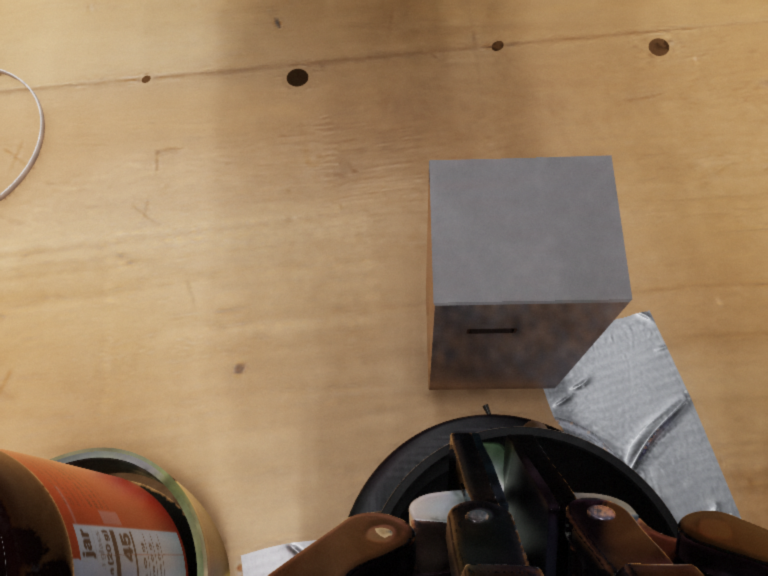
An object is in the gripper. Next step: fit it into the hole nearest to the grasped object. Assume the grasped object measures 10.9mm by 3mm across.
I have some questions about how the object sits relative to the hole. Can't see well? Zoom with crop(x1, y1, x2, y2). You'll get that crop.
crop(340, 290, 550, 500)
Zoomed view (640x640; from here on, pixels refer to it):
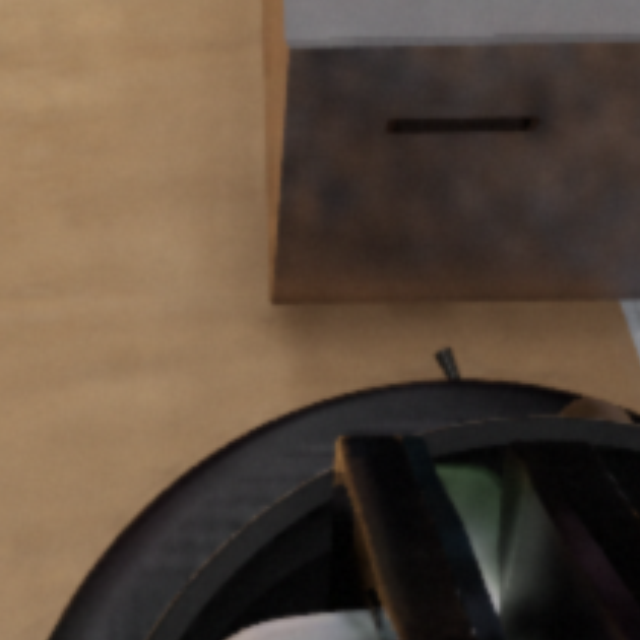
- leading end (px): [447, 462]
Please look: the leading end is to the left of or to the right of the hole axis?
left
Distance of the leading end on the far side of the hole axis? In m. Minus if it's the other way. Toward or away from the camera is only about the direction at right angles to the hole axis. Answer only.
0.0050
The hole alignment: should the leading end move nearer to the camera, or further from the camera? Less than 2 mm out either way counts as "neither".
nearer
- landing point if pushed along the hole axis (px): [429, 143]
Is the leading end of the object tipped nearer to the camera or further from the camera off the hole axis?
nearer
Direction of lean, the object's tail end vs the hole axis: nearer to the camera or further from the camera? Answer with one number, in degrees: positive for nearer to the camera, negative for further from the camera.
-8
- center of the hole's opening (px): [462, 125]
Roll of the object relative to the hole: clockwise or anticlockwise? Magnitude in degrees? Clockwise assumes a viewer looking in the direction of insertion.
clockwise, 3 deg
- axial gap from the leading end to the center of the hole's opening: 0.0279 m
